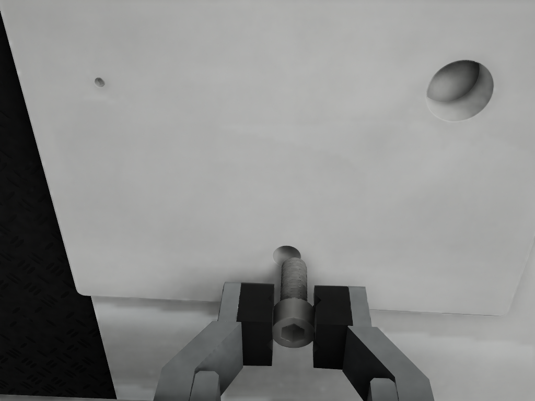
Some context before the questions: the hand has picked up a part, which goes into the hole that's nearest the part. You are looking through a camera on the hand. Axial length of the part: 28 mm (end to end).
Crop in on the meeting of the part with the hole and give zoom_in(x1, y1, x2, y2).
zoom_in(210, 210, 350, 350)
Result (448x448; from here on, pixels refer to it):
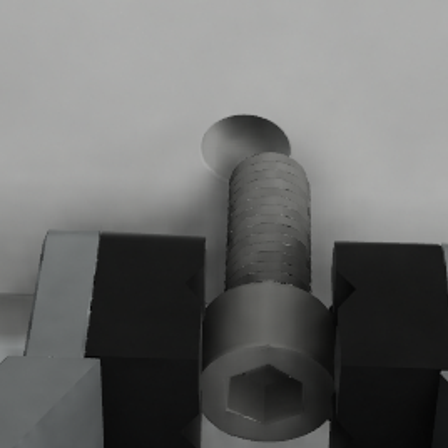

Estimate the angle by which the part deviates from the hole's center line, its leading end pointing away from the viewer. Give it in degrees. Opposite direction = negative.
-1

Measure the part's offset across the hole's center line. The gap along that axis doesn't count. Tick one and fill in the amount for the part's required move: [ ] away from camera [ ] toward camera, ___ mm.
Toward camera, 3.0 mm

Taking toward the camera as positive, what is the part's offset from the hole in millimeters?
-3.0 mm

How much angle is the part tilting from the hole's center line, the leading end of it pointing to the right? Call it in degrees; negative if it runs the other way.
-1

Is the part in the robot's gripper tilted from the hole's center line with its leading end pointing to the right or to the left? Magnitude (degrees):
1° left
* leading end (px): (269, 183)
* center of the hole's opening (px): (245, 150)
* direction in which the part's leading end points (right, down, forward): [0.05, -0.57, 0.82]
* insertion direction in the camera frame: [0.07, -0.55, 0.83]
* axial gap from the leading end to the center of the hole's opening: 1.4 mm
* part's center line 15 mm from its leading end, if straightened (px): (265, 286)
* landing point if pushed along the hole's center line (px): (270, 174)
